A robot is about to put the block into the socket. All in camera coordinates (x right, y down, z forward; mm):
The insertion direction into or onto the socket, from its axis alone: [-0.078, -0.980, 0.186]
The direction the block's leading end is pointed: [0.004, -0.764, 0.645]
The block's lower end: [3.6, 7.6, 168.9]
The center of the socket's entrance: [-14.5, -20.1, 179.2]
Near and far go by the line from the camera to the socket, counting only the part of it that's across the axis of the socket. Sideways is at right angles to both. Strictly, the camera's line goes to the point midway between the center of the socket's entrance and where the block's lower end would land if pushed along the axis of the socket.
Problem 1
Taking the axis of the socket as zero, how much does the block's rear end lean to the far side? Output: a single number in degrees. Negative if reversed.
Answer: -29
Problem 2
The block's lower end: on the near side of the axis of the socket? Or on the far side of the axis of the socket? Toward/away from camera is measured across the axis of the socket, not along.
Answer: Near side
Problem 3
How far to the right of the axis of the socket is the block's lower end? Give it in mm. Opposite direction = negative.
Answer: 15.7
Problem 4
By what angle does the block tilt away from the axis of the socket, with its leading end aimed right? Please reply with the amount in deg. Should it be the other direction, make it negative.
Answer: 5
